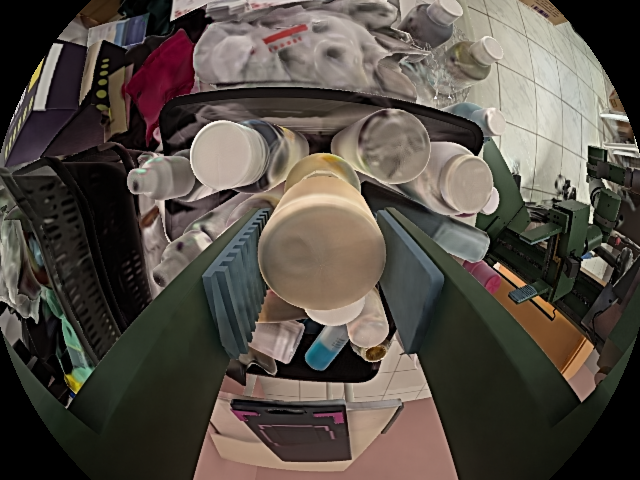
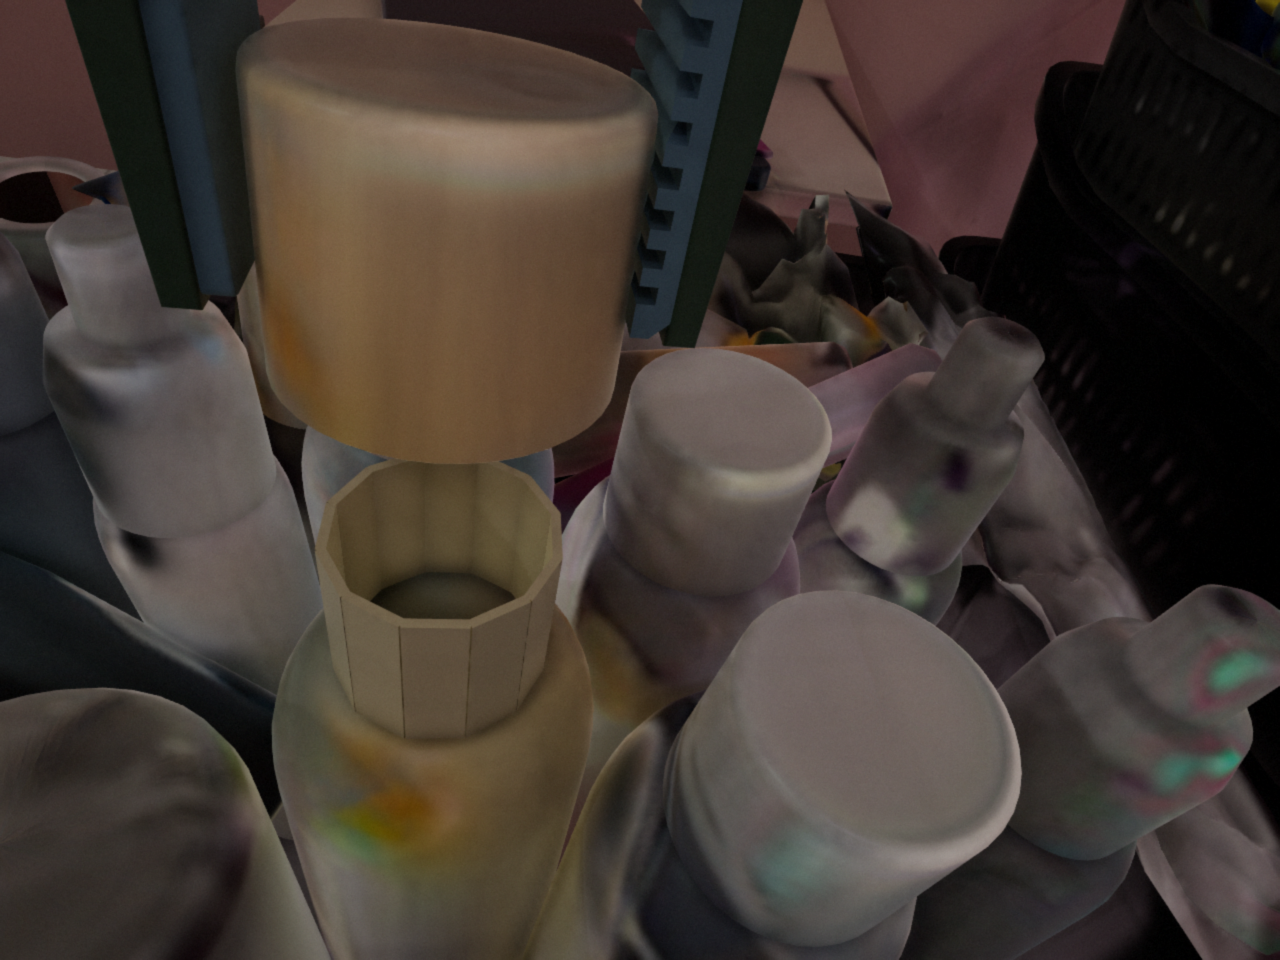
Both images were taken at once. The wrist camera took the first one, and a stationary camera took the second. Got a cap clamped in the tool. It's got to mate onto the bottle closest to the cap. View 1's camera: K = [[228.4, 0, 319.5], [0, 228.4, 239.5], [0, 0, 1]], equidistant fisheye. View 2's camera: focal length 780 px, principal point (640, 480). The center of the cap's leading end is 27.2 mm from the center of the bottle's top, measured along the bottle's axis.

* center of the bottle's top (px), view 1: (322, 204)
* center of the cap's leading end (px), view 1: (322, 223)
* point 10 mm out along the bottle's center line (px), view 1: (322, 209)
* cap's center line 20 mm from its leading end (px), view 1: (323, 245)
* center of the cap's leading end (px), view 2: (449, 363)
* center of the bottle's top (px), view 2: (444, 530)
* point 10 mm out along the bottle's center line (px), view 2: (445, 479)
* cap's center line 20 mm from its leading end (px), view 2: (452, 196)
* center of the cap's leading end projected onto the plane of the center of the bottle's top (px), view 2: (446, 518)
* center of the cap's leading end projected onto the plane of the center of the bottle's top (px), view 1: (322, 208)
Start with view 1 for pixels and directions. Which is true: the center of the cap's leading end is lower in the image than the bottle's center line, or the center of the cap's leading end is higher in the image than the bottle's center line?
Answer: lower
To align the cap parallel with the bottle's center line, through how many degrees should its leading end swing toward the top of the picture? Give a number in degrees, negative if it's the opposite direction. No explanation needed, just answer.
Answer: -5
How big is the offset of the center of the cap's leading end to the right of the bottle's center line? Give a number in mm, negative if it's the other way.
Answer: 0
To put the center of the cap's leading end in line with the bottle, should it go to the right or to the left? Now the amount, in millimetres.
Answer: 0 mm
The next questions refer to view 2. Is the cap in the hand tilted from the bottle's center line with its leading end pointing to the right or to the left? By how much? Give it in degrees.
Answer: 0°
